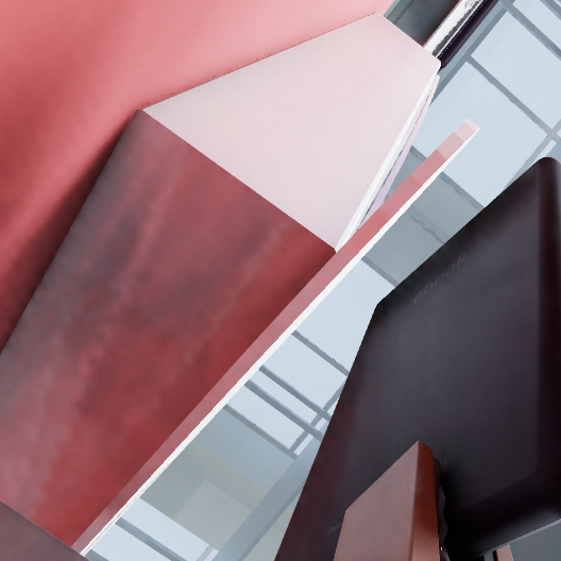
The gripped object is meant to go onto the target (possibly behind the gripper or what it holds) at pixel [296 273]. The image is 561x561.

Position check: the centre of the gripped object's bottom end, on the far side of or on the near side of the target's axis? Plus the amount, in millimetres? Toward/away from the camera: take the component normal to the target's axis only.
Hard to tell from this view: probably between 4.0 mm to the near side and 16.0 mm to the far side. I'd look again from closer, or from another side.

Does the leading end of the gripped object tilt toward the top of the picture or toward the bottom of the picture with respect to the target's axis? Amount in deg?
0 degrees

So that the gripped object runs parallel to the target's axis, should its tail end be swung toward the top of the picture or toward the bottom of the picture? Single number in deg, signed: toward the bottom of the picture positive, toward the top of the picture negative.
0

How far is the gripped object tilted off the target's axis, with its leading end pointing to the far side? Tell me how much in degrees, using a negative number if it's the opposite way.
-1

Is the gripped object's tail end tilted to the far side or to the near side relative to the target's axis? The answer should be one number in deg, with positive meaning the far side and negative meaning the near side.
1

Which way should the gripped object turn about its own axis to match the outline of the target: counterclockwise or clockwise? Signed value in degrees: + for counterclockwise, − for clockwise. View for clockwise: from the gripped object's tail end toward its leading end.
-6

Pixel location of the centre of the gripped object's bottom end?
x=419, y=349

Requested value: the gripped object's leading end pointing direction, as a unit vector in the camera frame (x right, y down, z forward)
[-0.76, -0.62, -0.17]

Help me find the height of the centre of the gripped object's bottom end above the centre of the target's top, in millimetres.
48.5

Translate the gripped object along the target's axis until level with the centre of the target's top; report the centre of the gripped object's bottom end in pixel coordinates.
x=306, y=259
